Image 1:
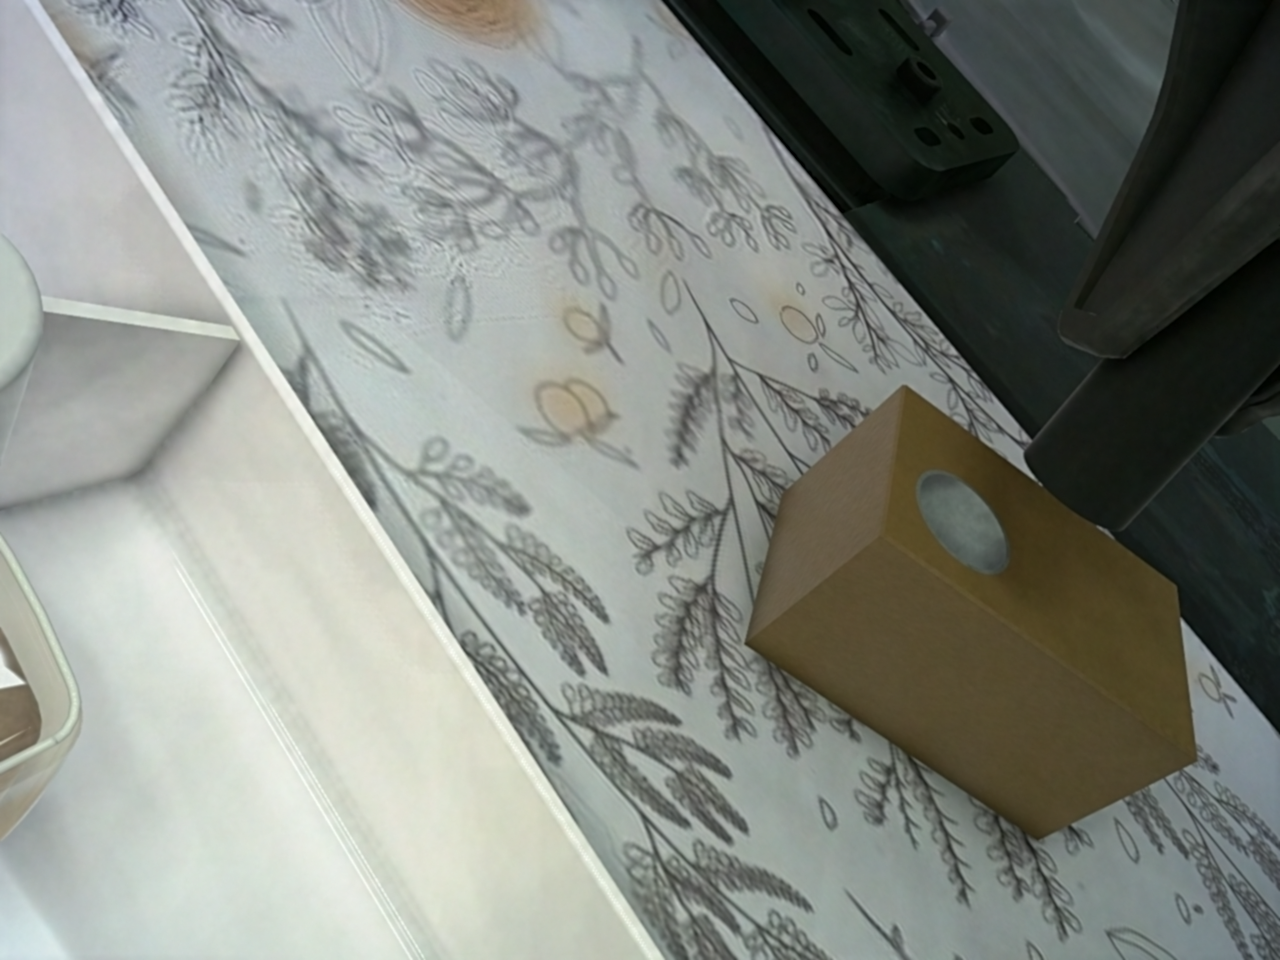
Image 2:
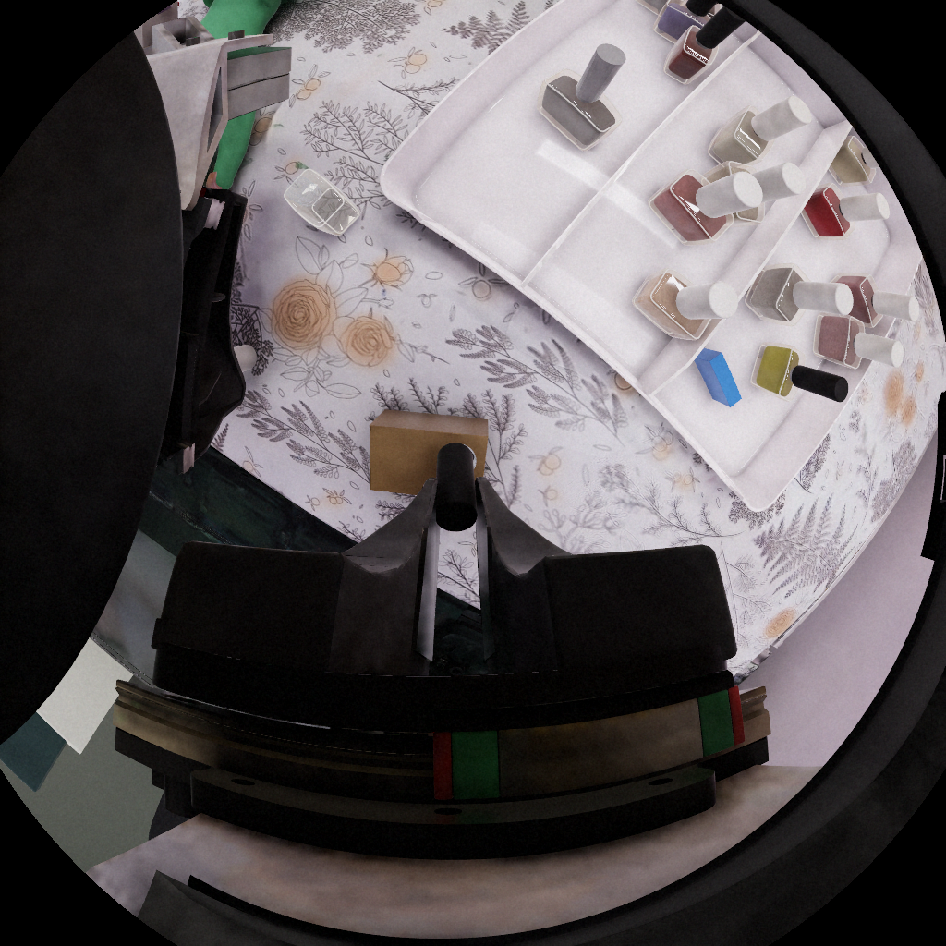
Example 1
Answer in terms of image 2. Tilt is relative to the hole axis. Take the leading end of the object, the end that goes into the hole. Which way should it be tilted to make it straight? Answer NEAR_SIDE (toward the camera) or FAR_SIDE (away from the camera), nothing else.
FAR_SIDE

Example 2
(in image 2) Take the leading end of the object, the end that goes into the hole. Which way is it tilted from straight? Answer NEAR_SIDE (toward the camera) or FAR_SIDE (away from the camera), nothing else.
NEAR_SIDE

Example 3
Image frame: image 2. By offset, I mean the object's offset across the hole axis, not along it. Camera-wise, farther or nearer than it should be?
Nearer

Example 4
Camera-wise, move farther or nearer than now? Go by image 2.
Farther

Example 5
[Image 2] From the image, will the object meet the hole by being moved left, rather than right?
No

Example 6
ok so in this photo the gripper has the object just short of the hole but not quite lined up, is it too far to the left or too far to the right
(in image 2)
too far to the left

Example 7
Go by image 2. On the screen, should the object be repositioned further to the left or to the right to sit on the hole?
It should be repositioned further to the right.

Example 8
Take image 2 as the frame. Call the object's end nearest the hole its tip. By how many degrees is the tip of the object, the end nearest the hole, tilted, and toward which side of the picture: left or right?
7° to the left

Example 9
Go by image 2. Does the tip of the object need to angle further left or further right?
Further right
